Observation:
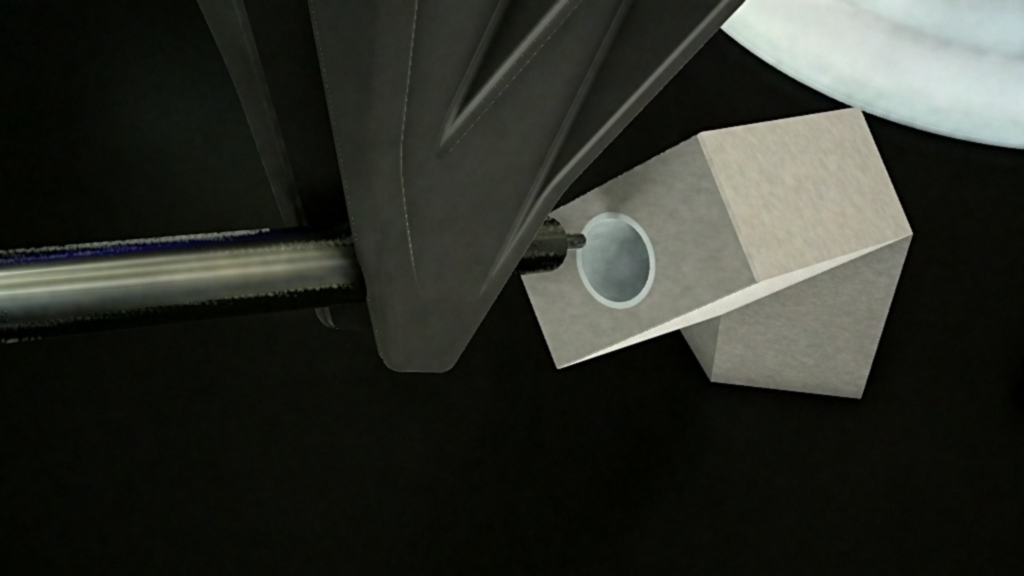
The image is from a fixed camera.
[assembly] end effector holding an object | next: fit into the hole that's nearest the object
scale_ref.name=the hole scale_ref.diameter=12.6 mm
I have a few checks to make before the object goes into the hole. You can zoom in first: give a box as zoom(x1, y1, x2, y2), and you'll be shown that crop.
zoom(480, 100, 750, 370)
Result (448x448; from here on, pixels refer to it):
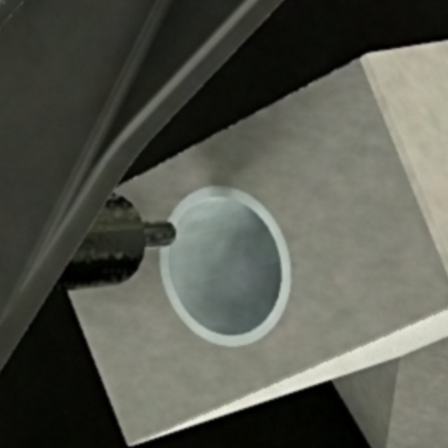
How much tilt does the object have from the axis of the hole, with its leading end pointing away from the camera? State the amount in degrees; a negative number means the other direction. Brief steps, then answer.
Leading end at [171, 232]
10 mm back along its center line: [102, 239]
If it were straight, that would be at [99, 249]
The difference has a component of 5.1 px toward the camera
At about 9.07 px/mm, that's 5.1 / 9.07 = 0.6 mm
Its tail end leans asin(0.6 / 10) = 3° that way, so its leading end points away from the camera
Answer: +3
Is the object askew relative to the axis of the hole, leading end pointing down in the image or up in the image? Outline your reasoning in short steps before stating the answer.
Leading end at [171, 232]
10 mm back along its center line: [102, 239]
If it were straight, that would be at [99, 249]
The difference has a component of 9.2 px up in the image
At about 11.89 px/mm, that's 9.2 / 11.89 = 0.8 mm
Its tail end leans asin(0.8 / 10) = 5° that way, so its leading end points down in the image
Answer: down
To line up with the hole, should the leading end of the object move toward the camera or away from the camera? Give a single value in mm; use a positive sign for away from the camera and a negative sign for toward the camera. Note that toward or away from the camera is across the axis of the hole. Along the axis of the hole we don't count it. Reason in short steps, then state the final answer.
Leading end at [171, 232], hole at [224, 266]
Gap along the axis ≈ 7.2 mm
Pushed straight in, it lands at [220, 221]
Its miss has a component of 7.4 px toward the camera
Scale that way ≈ 8.88 px/mm
Offset = 7.4 / 8.88 = 0.8 mm
Answer: +0.8
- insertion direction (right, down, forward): [0.64, -0.17, 0.75]
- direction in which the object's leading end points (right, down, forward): [0.62, -0.08, 0.78]
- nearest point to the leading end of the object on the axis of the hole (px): [175, 279]
